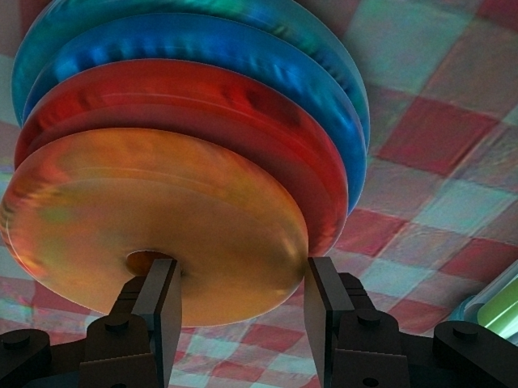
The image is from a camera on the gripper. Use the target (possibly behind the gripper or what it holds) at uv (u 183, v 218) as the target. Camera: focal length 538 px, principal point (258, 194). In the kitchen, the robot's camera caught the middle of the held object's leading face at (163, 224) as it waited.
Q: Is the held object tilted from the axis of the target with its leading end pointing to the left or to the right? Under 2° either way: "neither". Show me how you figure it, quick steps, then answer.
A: Leading end at (163, 224)
10 mm back along its center line: (157, 252)
If it were straight, that would be at (156, 252)
The difference has a component of 0.0 px to the right
At about 3.47 px/mm, that's 0.0 / 3.47 = 0.0 mm
Its back end leans asin(0.0 / 10) = 0° that way
Answer: neither
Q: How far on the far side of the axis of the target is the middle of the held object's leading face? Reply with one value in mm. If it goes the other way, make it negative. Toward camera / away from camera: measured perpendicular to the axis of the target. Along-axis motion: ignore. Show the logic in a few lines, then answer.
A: Leading end at (163, 224), target at (183, 218)
Gap along the axis ≈ 0.7 mm
Pushed straight on, it lands at (163, 223)
Its miss has a component of 7.9 px further from the camera
Scale that way ≈ 1.86 px/mm
Offset = 7.9 / 1.86 = 4.2 mm
Answer: 4.2
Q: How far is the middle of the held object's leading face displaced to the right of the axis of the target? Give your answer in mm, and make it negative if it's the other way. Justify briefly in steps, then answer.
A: Leading end at (163, 224), target at (183, 218)
Gap along the axis ≈ 0.7 mm
Pushed straight on, it lands at (163, 223)
Its miss has a component of 18.7 px to the left
Scale that way ≈ 3.35 px/mm
Offset = 18.7 / 3.35 = 5.6 mm
Answer: -5.6
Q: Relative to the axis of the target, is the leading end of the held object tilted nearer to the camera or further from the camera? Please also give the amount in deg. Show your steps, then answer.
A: If it were straight, the held object would be seen about 57° from end-on
It's seen about 57° from end-on
Its back end leans 57 - 57 = 0°
Answer: 0°
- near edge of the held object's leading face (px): (180, 129)
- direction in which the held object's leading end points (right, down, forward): [0.07, -0.78, 0.62]
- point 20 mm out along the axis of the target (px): (172, 277)
